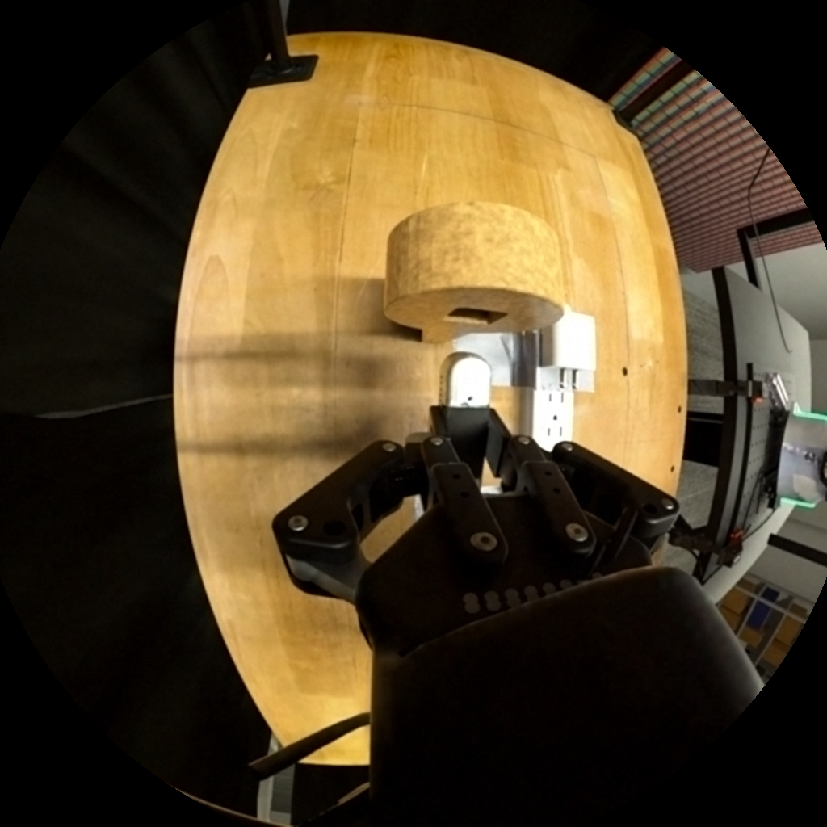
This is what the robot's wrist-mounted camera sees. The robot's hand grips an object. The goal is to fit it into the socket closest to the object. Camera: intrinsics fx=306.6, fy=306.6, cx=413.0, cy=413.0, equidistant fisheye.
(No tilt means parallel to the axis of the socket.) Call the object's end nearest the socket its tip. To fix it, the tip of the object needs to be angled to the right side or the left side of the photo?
It needs to be angled to the left side.
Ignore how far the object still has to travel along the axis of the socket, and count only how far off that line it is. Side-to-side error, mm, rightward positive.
-4 mm
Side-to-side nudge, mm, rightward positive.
4 mm
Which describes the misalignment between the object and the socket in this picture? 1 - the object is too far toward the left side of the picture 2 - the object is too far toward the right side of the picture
1
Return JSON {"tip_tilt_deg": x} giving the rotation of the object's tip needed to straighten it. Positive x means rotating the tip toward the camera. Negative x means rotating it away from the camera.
{"tip_tilt_deg": -9}
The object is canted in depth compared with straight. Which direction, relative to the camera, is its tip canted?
Toward the camera
